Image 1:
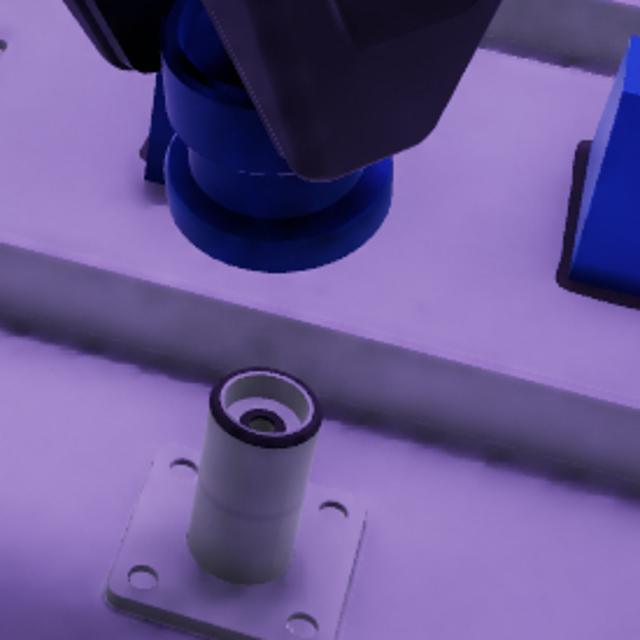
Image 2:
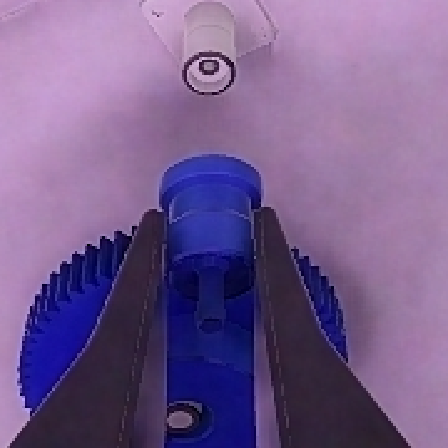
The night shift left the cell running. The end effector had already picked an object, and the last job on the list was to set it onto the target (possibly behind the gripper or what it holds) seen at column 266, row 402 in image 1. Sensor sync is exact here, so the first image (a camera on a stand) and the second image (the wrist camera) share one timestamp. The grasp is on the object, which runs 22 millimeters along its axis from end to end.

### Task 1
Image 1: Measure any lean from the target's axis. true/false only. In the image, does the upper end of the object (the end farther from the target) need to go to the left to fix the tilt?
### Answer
false
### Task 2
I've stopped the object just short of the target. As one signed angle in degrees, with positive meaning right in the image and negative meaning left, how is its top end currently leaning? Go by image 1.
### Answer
-9°
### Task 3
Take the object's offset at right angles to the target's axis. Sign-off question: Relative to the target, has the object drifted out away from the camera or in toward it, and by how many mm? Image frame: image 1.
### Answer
In toward the camera, 3 mm
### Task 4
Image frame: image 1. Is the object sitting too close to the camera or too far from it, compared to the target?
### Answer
Too close
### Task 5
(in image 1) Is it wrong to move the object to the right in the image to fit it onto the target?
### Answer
No
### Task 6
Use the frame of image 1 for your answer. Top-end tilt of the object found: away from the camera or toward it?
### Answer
The top end is tilted 13° toward the camera.
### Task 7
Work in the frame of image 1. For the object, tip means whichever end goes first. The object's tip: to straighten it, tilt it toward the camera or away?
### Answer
Toward, by 13°.
